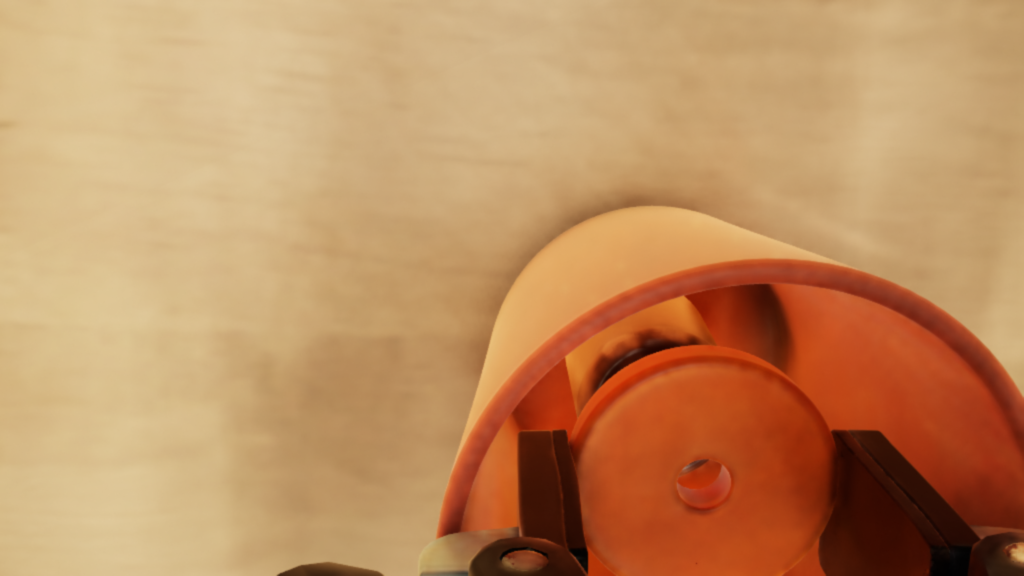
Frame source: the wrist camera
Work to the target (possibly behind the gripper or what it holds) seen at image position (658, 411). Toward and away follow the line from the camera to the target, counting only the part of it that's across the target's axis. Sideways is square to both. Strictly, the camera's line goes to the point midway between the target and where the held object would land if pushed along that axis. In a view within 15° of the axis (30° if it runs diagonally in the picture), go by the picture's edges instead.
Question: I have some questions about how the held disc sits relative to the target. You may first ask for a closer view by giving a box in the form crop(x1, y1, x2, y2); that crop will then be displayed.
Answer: crop(420, 76, 920, 576)
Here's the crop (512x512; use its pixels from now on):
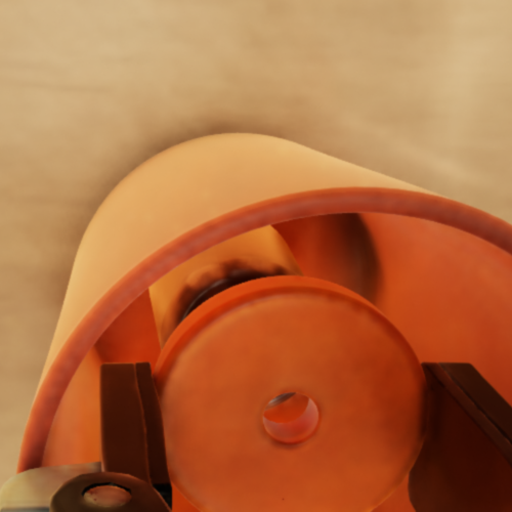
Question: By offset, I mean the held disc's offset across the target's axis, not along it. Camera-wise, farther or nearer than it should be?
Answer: Nearer
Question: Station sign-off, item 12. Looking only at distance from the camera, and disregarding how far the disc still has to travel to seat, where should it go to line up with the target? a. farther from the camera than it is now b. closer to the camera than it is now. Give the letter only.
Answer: a
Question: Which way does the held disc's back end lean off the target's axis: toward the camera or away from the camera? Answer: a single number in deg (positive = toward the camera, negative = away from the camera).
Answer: 1
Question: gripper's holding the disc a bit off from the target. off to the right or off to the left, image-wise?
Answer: to the right
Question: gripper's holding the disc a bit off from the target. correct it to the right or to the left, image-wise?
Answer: to the left
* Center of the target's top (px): x=244, y=343
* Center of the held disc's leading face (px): x=281, y=396
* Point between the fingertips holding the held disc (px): x=279, y=426
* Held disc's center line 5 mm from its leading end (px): x=288, y=411
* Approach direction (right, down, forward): [-0.03, -0.27, 0.96]
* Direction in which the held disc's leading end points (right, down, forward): [-0.04, -0.25, 0.97]
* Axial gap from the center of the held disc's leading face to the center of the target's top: 2.7 cm
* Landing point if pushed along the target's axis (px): x=251, y=326
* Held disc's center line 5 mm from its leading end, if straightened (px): x=288, y=412
